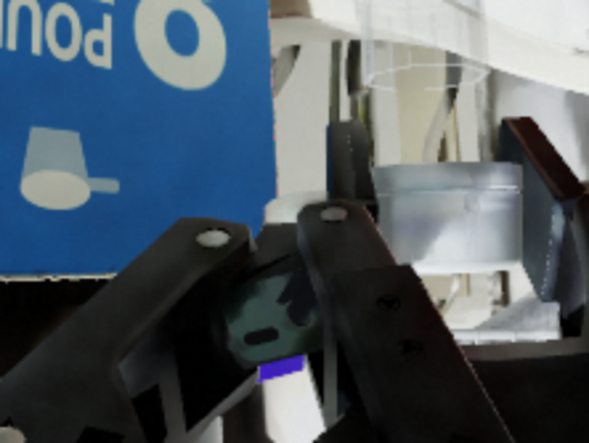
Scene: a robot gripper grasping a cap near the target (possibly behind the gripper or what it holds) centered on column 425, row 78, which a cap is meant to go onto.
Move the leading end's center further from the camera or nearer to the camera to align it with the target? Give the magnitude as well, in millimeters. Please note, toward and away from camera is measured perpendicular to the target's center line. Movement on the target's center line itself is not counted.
Hard to tell from this view: probably between 1.0 mm nearer and 11.0 mm further. A closer look or another angle would help.
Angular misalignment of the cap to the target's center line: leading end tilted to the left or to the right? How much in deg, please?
Right, 2 deg
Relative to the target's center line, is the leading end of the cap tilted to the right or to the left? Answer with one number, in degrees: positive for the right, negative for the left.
2
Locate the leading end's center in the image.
(441, 168)
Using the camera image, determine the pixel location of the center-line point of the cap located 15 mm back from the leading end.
(443, 246)
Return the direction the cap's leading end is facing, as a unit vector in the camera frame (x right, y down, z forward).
[-0.01, -0.99, 0.17]
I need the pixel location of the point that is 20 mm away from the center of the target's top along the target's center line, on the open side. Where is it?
(430, 176)
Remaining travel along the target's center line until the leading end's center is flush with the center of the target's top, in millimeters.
19.1 mm
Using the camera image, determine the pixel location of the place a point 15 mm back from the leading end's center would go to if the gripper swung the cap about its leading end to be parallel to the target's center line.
(445, 246)
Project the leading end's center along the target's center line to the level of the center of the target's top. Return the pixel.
(435, 71)
